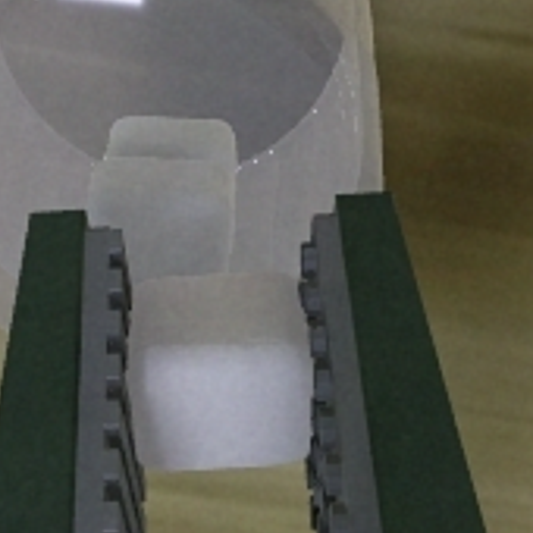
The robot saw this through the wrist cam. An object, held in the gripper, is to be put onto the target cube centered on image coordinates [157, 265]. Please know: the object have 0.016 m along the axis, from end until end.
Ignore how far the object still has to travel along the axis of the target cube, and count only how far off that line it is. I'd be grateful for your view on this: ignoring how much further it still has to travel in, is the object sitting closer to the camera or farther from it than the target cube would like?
closer
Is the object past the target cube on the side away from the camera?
No
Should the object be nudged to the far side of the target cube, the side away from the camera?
Yes
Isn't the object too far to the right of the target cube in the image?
Yes
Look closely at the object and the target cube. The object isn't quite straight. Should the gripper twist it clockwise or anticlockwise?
clockwise
